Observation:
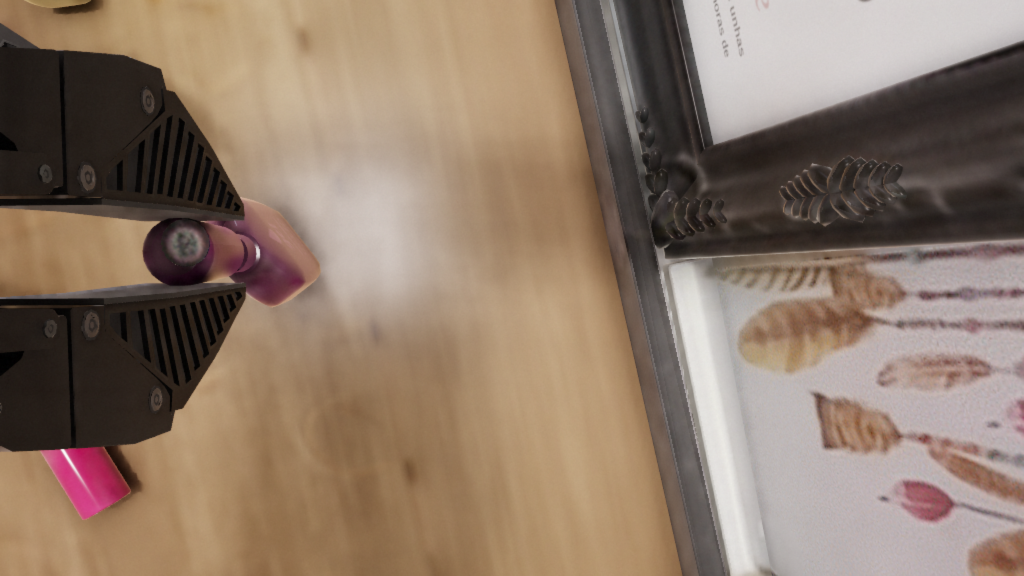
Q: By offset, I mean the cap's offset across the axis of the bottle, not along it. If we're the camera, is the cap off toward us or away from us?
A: away from us
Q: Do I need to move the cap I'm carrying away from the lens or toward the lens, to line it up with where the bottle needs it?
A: I need to move it toward the lens.
